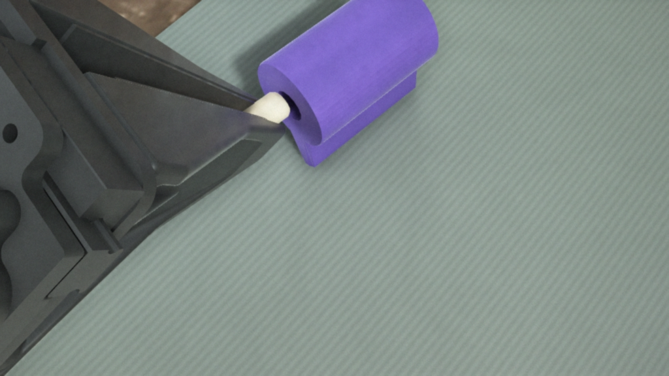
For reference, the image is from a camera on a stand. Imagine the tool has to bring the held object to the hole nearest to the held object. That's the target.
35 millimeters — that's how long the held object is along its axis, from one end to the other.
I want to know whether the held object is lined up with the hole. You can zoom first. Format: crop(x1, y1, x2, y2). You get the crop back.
crop(240, 40, 340, 140)
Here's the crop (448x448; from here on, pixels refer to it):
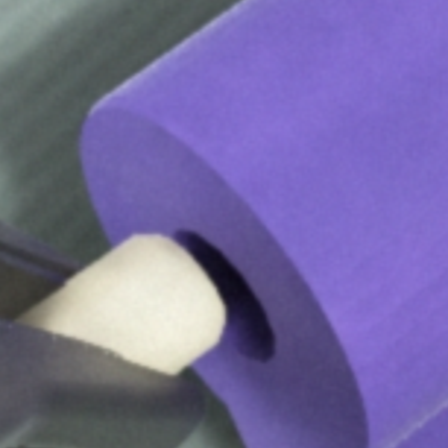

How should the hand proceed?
Shift the held object 1.8 mm down in the image. Then push it straight in.
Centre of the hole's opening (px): [221, 296]
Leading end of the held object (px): [195, 277]
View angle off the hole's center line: 71 deg

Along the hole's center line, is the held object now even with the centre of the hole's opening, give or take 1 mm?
Yes
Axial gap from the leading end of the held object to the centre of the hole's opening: 0.6 mm
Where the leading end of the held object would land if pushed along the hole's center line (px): [202, 271]
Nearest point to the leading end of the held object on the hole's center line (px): [214, 301]
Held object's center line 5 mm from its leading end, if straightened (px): [130, 324]
